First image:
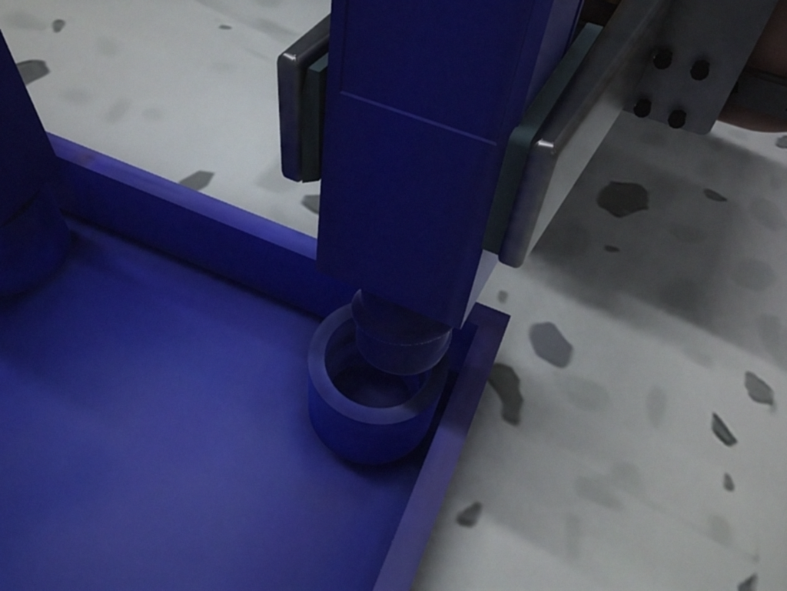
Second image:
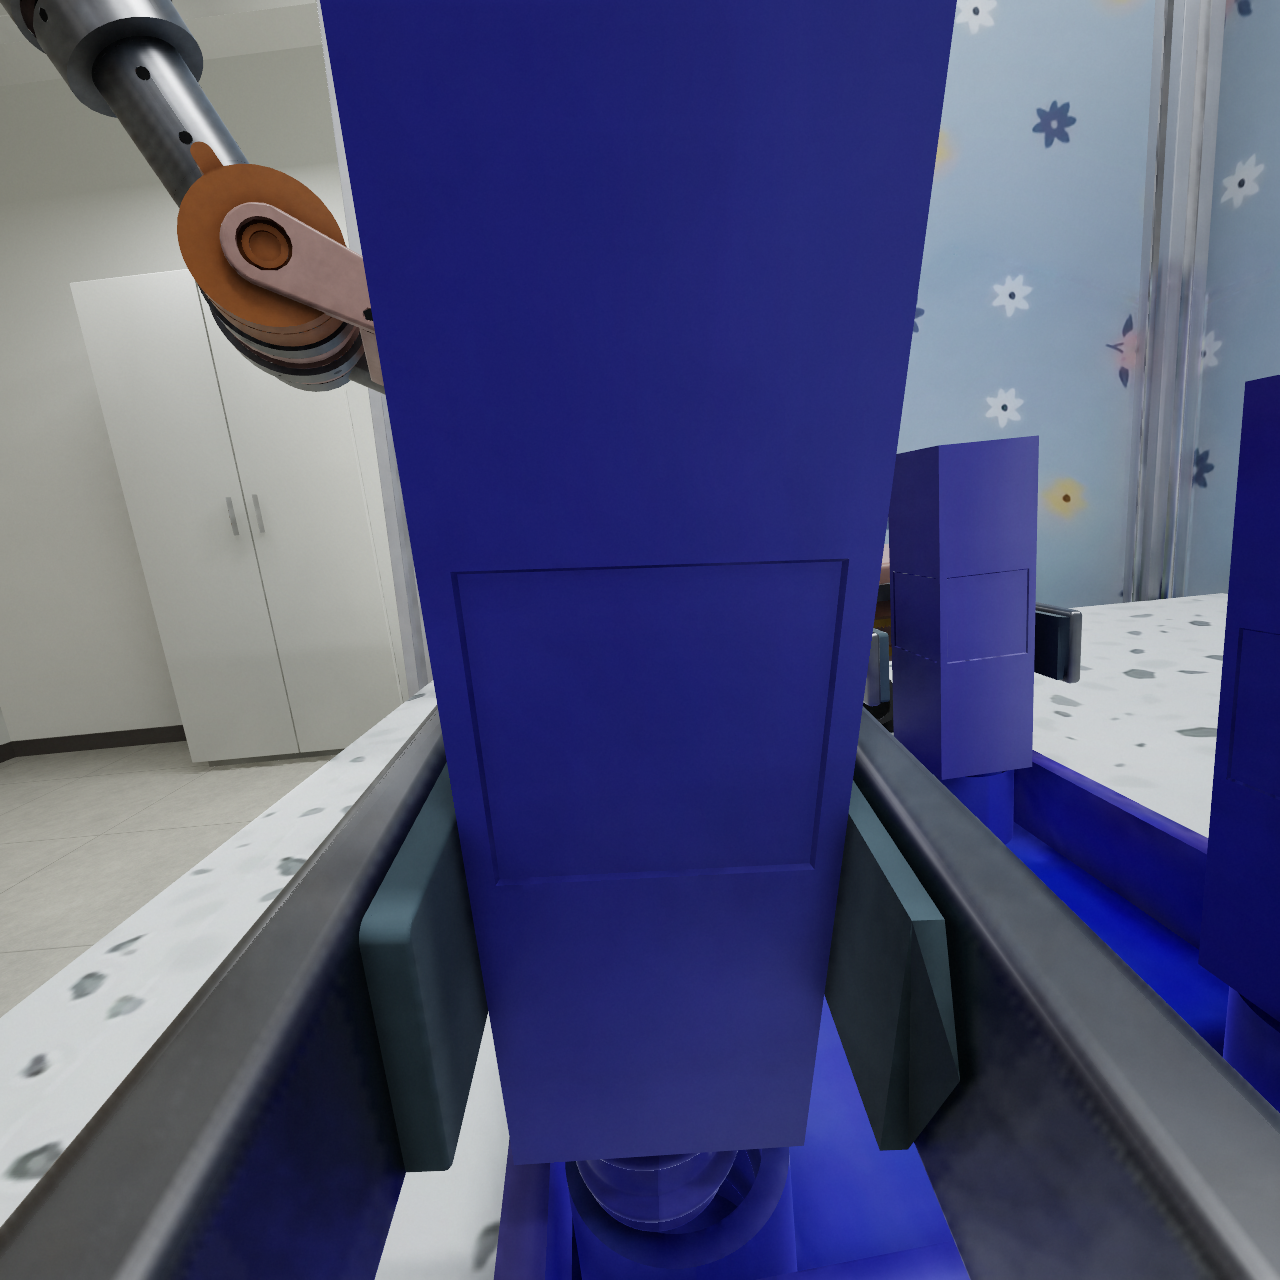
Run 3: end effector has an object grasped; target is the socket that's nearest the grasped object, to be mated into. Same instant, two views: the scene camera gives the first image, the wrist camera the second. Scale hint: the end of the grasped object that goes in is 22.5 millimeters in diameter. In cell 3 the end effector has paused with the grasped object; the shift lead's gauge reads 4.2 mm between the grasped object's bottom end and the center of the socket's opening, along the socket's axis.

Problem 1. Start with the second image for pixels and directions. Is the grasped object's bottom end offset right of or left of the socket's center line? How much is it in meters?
left, 0.003 m
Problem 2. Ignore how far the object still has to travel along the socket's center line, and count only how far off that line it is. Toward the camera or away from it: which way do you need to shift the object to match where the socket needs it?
Away
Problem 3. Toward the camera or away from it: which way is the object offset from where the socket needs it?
Toward
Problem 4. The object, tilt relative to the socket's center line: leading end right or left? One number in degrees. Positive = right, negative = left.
-3.7
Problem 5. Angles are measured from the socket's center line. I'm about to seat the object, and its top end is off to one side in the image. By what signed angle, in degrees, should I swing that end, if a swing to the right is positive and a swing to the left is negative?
-3.7°
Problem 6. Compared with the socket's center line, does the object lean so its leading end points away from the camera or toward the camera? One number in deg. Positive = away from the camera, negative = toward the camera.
12.1
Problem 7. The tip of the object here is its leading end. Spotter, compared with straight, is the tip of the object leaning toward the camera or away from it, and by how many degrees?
Away from the camera, 12.1°
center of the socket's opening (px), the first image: (378, 358)
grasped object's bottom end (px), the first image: (400, 342)
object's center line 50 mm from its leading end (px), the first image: (438, 149)
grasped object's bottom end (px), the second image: (653, 1142)
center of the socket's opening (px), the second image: (675, 1138)
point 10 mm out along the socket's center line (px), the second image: (669, 1081)
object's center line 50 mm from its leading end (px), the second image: (647, 863)
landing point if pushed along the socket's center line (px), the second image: (656, 1167)
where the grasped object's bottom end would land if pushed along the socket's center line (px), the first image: (398, 351)
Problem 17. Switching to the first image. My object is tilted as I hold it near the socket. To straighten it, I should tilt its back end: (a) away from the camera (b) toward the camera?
b
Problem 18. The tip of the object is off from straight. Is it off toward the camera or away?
toward
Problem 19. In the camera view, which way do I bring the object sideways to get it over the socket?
To the left
